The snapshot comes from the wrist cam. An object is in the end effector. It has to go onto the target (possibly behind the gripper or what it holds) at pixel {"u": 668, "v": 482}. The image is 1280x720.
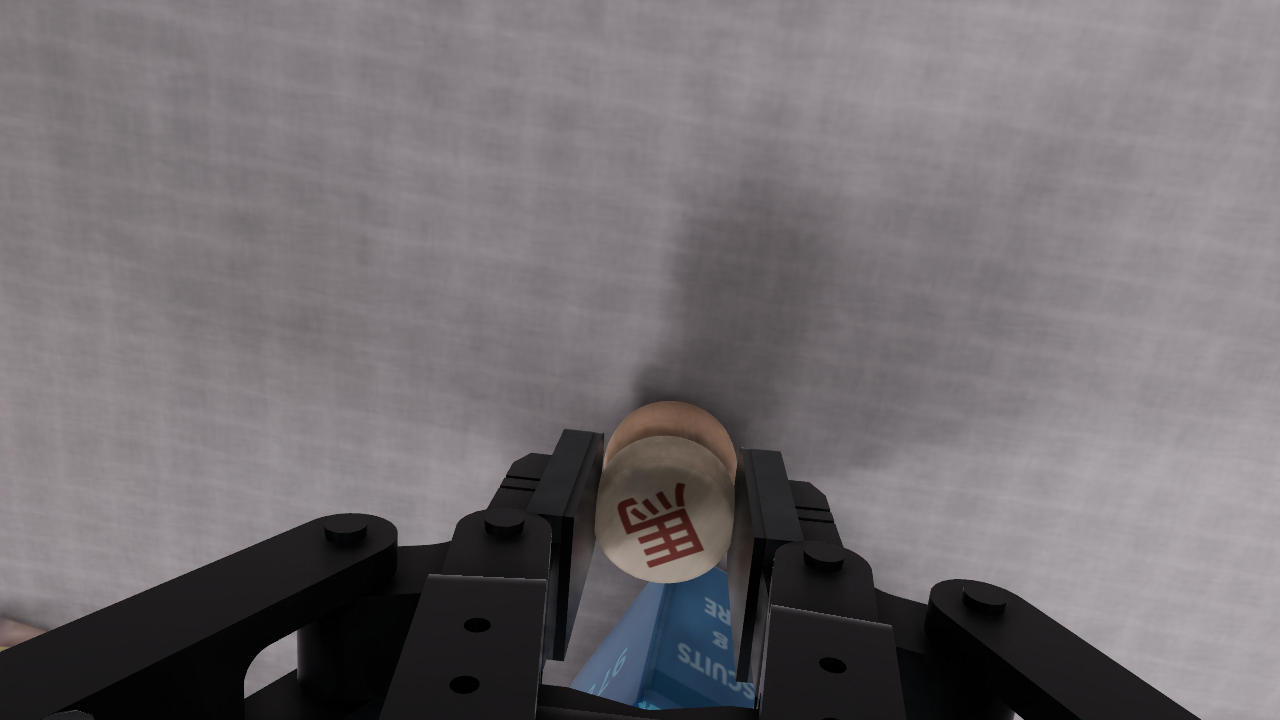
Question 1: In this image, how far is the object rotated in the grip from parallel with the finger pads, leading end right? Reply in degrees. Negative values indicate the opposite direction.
0
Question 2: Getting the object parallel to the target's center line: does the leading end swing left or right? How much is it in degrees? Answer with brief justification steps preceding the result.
Leading end at [666, 494]
10 mm back along its center line: [663, 523]
If it were straight, that would be at [662, 525]
The difference has a component of 0.4 px right
At about 5.89 px/mm, that's 0.4 / 5.89 = 0.1 mm
Its rear end leans asin(0.1 / 10) = 1° that way, so its leading end points left
Final answer: 1° right
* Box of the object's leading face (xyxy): [598, 433, 734, 552]
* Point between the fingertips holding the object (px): [665, 508]
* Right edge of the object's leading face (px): [734, 502]
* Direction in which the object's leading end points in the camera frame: [0.08, -0.36, 0.93]
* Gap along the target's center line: 5.0 mm
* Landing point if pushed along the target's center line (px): [668, 480]
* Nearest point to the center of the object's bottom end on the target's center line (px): [667, 497]
